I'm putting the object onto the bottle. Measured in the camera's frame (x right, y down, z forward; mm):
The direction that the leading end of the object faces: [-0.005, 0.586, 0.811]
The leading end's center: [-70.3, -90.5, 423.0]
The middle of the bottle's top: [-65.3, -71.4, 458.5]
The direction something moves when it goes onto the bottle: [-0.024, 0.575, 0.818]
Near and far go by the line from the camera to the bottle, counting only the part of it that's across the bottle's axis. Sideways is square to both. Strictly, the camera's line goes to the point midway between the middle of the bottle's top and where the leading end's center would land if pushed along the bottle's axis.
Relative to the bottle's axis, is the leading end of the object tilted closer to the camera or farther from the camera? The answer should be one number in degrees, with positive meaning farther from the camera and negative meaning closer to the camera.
-1
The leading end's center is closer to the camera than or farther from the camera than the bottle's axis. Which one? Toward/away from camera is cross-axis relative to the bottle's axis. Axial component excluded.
Closer
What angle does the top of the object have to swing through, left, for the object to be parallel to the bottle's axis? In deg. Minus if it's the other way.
-1
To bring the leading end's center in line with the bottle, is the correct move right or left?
Right
